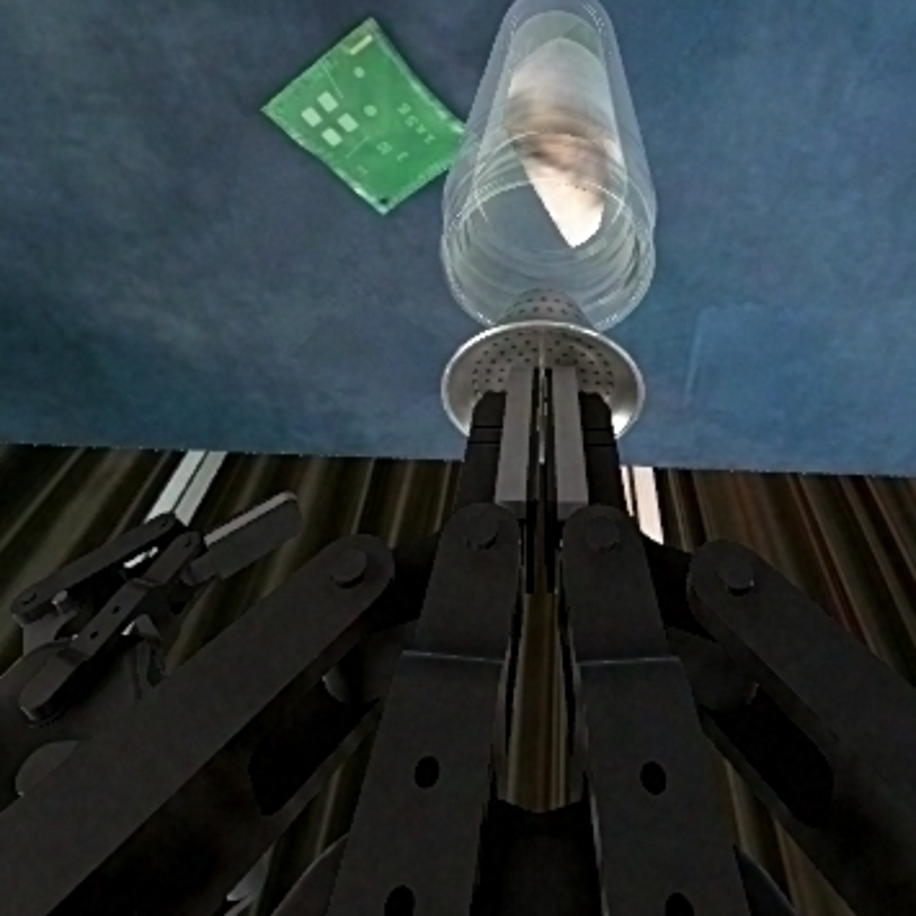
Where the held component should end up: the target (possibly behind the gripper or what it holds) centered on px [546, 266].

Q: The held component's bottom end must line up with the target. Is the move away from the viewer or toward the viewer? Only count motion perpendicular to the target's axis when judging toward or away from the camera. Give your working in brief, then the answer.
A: Leading end at [543, 317], target at [546, 266]
Gap along the axis ≈ 1.8 mm
Pushed straight in, it lands at [543, 312]
Its miss has a component of 45.9 px away from the viewer
Scale that way ≈ 2.94 px/mm
Offset = 45.9 / 2.94 = 15.6 mm
Final answer: Toward

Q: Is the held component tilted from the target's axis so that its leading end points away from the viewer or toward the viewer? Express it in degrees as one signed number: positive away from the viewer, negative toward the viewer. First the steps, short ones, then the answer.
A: Leading end at [543, 317]
30 mm back along its center line: [541, 408]
If it were straight, that would be at [539, 408]
The difference has a component of 0.5 px toward the viewer
At about 3.0 px/mm, that's 0.5 / 3.0 = 0.2 mm
Its back end leans asin(0.2 / 30) = 0° that way
Final answer: 0

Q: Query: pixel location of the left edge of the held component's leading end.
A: [504, 315]

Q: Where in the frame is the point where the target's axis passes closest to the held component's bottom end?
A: [546, 270]
